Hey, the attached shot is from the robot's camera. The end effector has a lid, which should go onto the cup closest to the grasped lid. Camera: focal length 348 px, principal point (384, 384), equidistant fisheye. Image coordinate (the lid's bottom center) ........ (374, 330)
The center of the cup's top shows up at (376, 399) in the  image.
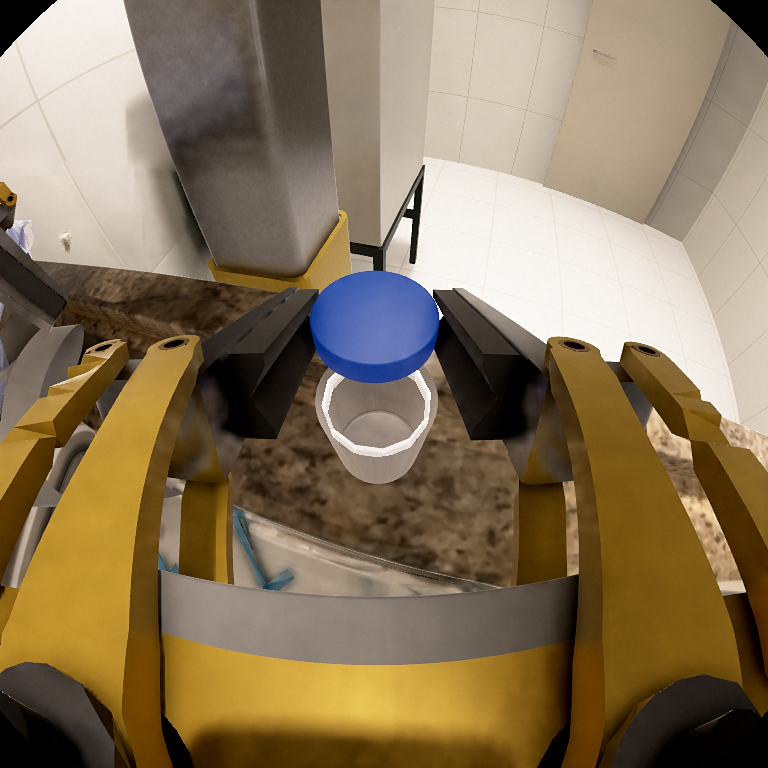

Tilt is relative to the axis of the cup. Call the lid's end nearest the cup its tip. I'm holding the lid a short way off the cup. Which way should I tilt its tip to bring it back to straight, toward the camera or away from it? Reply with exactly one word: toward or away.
away
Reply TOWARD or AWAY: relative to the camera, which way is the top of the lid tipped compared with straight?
AWAY
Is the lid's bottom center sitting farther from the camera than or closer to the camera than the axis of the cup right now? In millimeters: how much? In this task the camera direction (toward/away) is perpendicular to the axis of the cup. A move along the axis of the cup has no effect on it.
Farther, 23.7 mm
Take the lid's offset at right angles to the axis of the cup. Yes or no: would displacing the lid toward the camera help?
Yes
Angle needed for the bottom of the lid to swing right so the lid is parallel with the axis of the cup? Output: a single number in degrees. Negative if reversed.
1
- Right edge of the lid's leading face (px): (435, 329)
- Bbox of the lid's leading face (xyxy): [313, 288, 436, 383]
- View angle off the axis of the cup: 26°
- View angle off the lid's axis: 40°
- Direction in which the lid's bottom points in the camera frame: [-0.02, 0.52, 0.85]
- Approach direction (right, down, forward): [0.00, 0.47, 0.88]
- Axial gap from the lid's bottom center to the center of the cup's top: 9.1 mm
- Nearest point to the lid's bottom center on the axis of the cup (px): (376, 387)
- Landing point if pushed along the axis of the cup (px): (375, 344)
